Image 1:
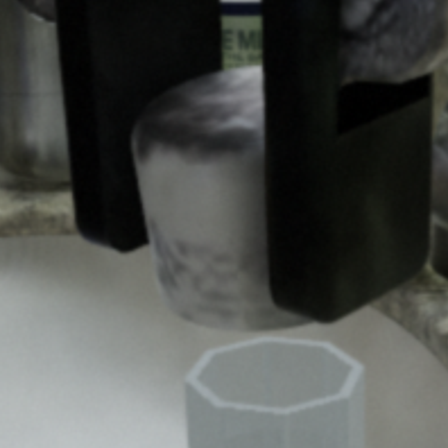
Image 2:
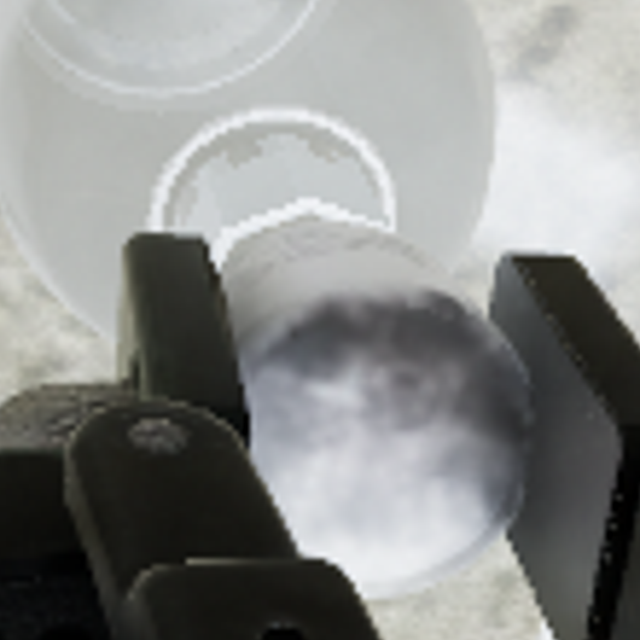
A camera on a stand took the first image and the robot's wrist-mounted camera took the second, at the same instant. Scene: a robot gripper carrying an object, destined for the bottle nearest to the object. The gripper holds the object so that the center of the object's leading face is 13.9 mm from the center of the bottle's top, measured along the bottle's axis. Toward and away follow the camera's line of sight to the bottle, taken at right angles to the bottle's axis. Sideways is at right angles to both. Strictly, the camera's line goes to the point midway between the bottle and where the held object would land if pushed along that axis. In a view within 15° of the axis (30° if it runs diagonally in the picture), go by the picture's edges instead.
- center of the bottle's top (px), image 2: (302, 304)
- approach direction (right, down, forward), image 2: [0.04, -0.38, 0.93]
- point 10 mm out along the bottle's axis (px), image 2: (318, 347)

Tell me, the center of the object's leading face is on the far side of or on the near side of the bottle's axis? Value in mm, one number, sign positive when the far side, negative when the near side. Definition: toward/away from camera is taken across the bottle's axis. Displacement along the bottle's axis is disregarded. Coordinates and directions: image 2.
0.3
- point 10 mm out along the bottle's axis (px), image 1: (272, 300)
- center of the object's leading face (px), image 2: (327, 367)
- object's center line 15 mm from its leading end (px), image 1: (257, 159)
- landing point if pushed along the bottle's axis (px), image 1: (274, 370)
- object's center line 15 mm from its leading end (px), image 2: (356, 422)
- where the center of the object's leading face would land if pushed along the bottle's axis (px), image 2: (304, 306)
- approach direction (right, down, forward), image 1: [0.04, 0.89, 0.45]
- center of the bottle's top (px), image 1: (274, 371)
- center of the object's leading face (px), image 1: (271, 270)

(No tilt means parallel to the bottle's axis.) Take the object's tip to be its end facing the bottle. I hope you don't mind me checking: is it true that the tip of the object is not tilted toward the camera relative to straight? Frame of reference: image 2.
Yes

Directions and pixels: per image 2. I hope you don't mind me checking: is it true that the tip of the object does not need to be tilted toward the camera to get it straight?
No
